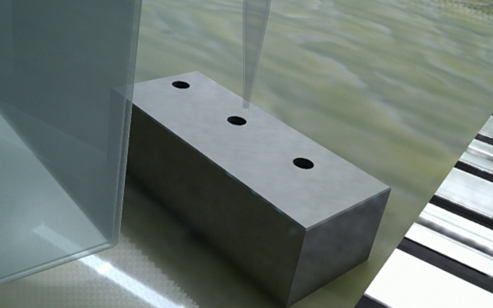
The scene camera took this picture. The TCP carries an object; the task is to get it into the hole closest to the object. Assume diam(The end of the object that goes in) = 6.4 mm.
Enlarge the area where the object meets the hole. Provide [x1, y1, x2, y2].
[190, 20, 340, 170]
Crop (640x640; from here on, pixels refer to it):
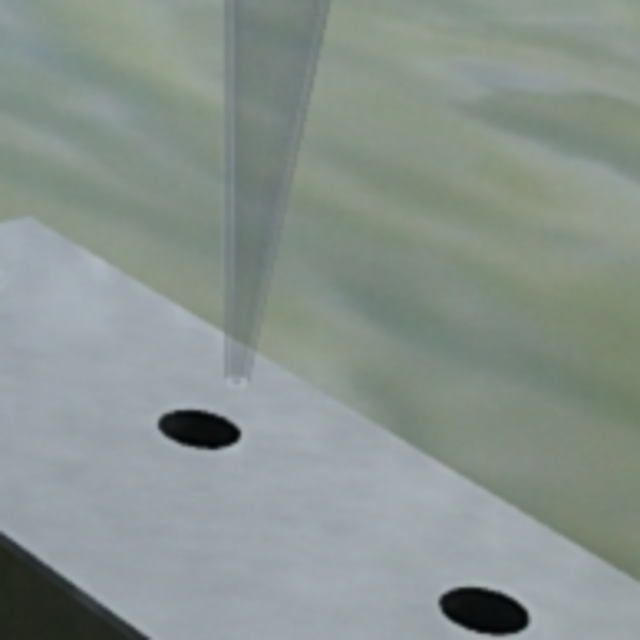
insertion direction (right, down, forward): [-0.16, 0.85, 0.49]
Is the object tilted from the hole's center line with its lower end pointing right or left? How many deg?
right, 3.4°
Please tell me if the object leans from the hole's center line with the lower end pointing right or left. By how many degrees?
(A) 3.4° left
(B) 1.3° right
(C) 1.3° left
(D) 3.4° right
D
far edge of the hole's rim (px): [202, 410]
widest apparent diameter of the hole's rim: 84 px
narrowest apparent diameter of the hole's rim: 38 px
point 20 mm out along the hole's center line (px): [236, 212]
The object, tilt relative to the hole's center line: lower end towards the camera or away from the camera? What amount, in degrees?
away, 6.1°
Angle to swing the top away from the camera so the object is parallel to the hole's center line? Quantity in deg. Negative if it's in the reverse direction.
6.1
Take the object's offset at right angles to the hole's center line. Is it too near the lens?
Yes
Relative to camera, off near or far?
Near
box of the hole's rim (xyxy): [157, 409, 241, 449]
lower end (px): [236, 382]
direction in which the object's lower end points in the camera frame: [-0.09, 0.81, 0.58]
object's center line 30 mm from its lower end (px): [272, 41]
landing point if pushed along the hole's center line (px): [221, 466]
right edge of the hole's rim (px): [241, 436]
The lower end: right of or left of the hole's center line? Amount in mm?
right, 2.4 mm
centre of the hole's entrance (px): [199, 429]
